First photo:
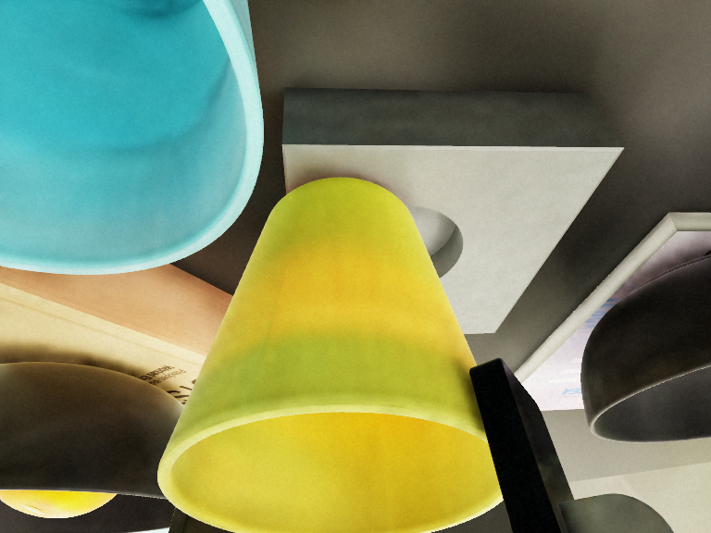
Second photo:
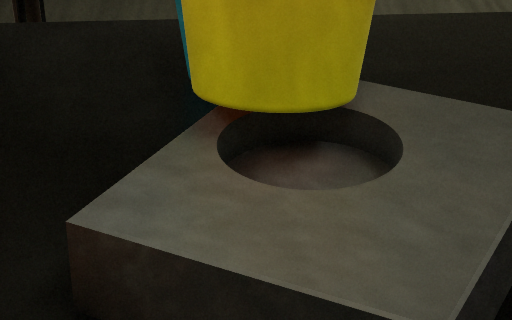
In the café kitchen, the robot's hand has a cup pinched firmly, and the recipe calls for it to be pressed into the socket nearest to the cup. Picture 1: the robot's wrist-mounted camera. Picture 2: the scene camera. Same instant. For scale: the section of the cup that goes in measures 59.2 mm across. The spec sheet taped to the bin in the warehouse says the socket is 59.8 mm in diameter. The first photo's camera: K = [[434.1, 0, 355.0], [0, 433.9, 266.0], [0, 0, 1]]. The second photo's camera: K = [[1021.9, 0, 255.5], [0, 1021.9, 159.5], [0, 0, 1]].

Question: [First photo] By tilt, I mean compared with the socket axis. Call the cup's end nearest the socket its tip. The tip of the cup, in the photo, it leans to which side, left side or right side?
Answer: right
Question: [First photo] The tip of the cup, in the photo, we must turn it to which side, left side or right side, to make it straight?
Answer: left
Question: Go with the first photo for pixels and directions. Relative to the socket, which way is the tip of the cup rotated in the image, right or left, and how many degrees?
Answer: Right, 2 degrees
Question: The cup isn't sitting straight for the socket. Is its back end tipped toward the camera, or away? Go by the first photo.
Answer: Toward
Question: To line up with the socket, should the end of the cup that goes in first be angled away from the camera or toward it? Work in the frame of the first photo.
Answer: toward
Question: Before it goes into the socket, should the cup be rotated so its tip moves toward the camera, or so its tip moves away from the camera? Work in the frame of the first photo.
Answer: It should be rotated so its tip moves toward the camera.
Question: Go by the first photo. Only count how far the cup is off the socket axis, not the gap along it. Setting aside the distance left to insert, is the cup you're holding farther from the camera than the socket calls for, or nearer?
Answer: Nearer
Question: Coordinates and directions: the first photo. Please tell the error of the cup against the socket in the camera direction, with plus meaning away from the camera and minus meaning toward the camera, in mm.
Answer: -20.6 mm
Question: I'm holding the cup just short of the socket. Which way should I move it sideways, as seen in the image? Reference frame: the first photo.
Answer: Right.
